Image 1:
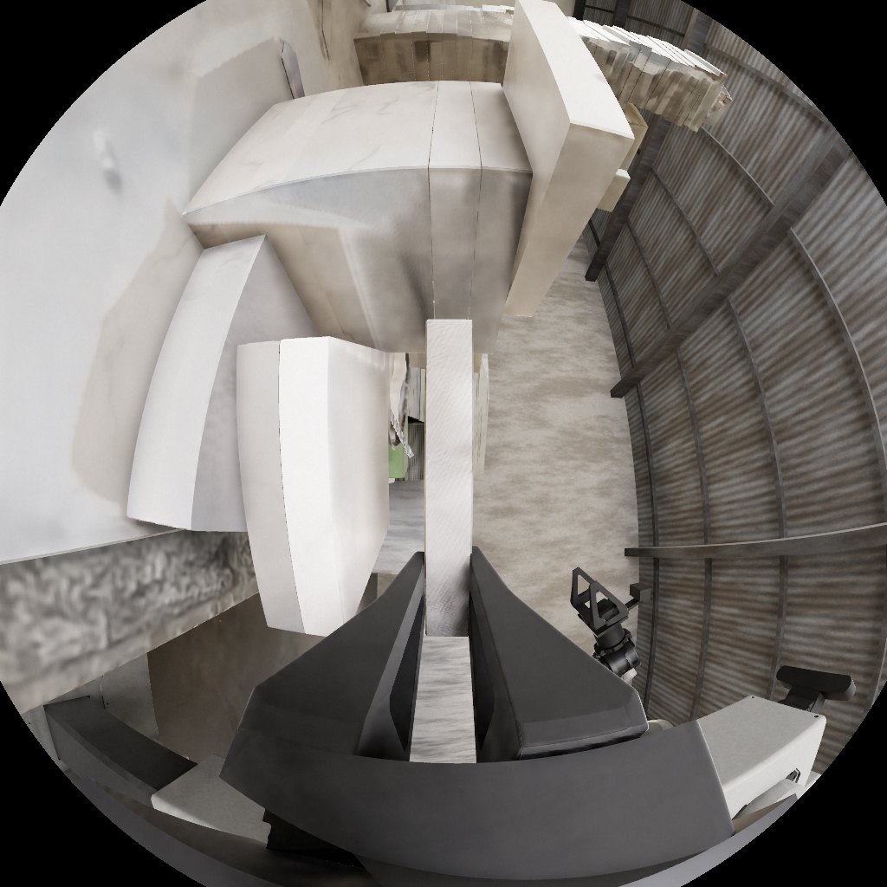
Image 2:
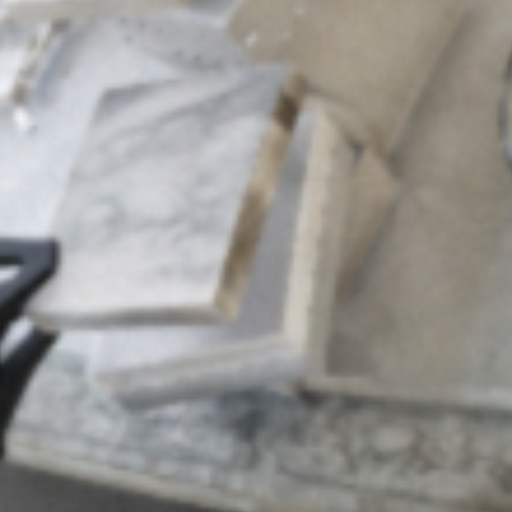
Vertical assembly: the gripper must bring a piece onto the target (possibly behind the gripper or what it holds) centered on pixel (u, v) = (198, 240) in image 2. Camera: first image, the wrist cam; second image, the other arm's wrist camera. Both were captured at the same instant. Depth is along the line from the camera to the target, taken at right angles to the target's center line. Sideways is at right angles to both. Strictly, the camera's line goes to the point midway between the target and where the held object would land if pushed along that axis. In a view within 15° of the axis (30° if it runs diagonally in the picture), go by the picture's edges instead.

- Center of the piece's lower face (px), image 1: [433, 470]
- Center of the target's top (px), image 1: [368, 464]
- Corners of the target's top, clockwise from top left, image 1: [323, 325], [388, 353], [391, 523], [347, 640]
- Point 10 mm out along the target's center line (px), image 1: [392, 464]
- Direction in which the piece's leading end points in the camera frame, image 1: [-1.00, -0.01, 0.02]
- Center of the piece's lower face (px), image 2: [171, 208]
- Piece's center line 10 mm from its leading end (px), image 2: [156, 193]
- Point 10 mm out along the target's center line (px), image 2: [183, 227]
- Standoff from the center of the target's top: 26.8 mm
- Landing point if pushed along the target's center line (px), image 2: [210, 246]
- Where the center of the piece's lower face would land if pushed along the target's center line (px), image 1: [372, 469]

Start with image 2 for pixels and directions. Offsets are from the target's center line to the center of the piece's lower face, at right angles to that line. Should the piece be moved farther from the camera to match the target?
Yes

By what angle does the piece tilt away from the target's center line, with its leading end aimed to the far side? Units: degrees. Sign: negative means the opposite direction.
-1

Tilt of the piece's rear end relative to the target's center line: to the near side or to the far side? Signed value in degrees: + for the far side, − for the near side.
1

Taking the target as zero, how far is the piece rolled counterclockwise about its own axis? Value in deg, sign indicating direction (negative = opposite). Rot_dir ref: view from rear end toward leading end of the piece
-10

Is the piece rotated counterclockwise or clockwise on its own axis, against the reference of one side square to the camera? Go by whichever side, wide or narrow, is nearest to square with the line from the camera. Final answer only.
Counterclockwise
